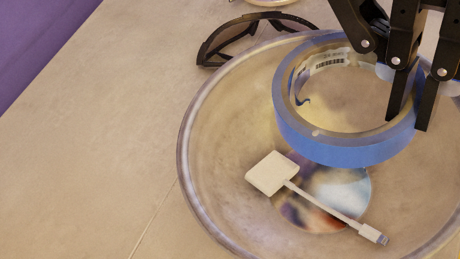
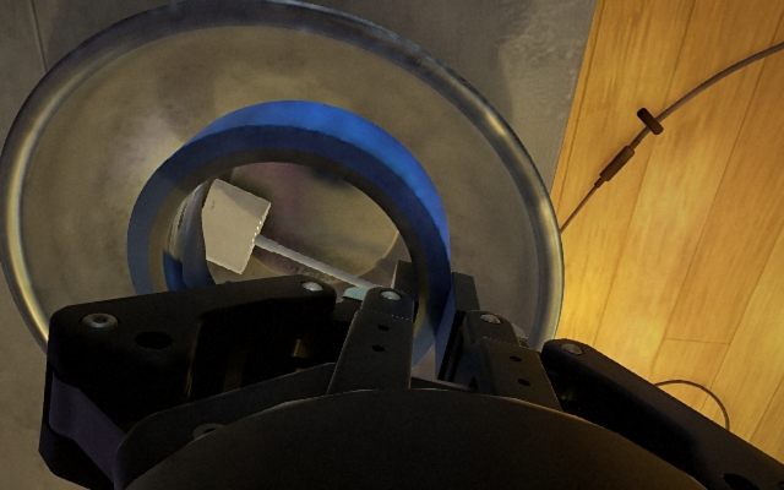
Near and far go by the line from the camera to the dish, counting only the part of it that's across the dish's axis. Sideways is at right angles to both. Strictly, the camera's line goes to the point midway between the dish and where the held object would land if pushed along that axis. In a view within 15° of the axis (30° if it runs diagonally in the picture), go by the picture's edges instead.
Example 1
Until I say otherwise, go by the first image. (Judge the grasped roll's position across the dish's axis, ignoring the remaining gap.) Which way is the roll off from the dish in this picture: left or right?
right
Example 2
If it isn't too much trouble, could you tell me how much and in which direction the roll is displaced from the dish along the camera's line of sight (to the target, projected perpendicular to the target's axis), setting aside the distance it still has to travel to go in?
21.0 mm away from the camera
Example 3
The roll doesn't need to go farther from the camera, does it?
No, it doesn't.
